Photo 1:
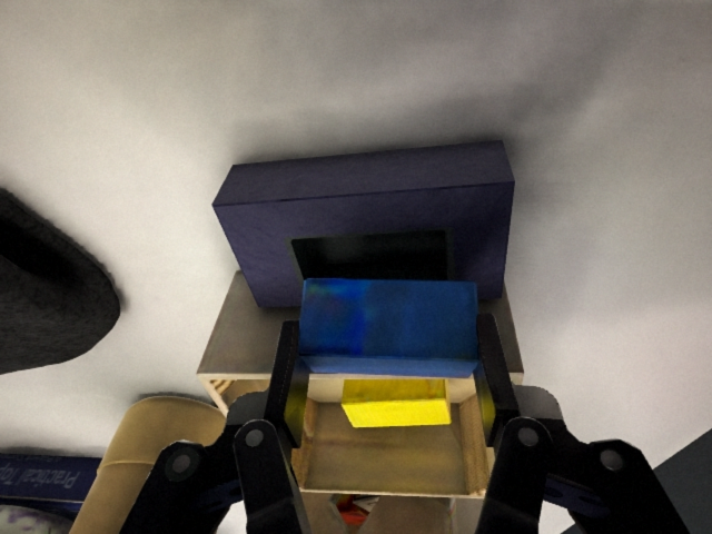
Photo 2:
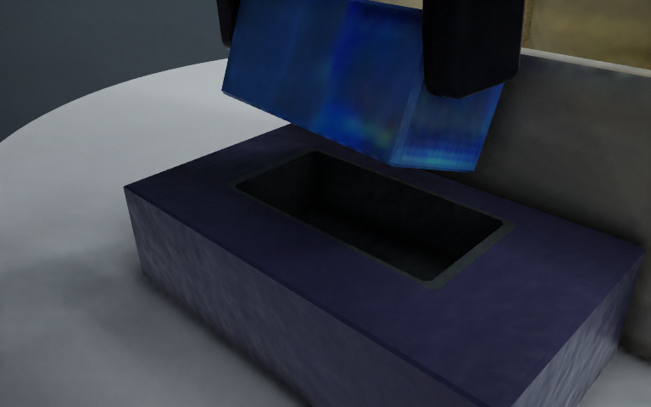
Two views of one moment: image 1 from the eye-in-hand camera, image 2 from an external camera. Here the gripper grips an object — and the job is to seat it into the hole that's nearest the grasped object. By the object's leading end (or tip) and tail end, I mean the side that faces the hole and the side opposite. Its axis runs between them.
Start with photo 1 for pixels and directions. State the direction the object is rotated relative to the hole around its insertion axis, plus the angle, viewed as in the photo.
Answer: clockwise, 4°
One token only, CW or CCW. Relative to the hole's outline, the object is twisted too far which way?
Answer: CW
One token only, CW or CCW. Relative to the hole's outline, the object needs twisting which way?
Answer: CCW
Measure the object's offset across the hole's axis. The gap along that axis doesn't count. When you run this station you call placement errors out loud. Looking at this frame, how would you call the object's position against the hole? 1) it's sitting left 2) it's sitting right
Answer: 2
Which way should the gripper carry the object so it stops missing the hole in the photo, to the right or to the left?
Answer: It should carry it to the left.
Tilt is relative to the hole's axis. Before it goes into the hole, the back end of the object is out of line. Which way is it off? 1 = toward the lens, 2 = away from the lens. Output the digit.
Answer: 2
